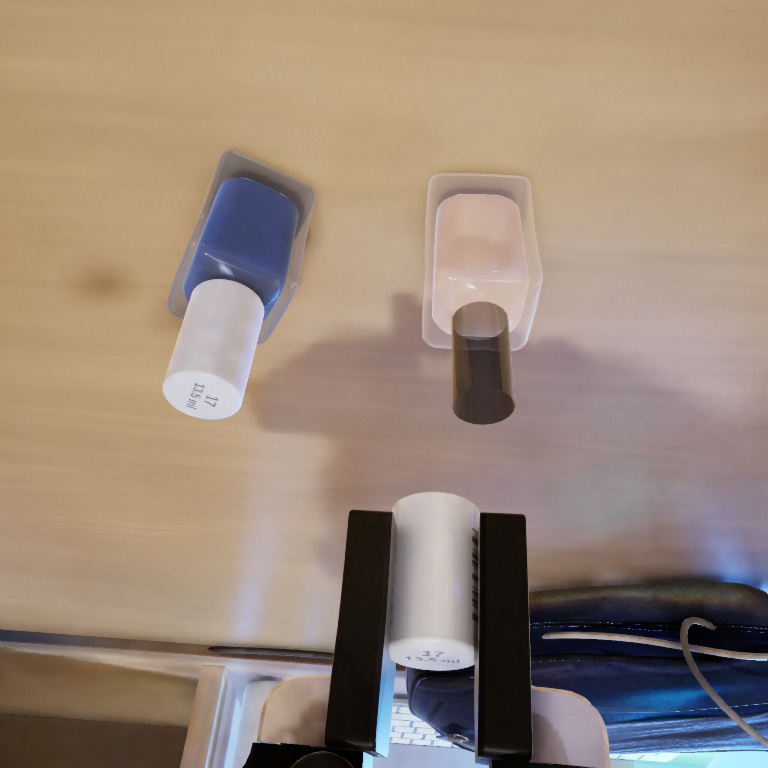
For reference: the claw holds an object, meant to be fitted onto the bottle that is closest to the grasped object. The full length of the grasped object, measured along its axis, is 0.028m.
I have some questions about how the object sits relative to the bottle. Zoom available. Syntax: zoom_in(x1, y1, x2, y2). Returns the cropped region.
zoom_in(210, 330, 610, 730)
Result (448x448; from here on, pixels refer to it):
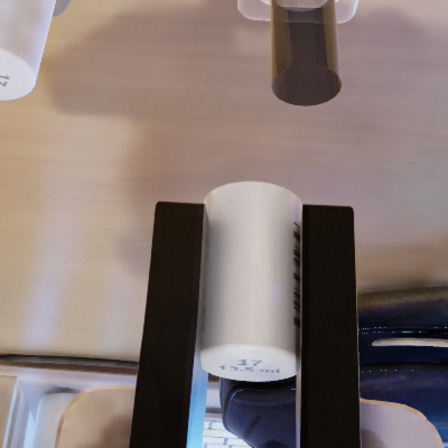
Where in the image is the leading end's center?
(252, 205)
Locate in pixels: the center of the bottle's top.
(306, 86)
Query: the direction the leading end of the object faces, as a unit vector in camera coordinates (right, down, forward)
[0.07, -0.78, 0.62]
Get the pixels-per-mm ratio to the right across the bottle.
5.4
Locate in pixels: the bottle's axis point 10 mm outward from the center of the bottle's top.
(308, 130)
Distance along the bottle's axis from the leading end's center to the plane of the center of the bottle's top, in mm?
22 mm
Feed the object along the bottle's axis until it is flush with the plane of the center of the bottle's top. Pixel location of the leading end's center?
(253, 101)
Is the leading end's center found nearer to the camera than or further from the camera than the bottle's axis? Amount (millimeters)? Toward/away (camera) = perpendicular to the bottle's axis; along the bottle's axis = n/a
5 mm further
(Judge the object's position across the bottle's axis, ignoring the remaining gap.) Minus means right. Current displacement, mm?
10 mm
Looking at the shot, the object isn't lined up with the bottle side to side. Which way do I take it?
Right
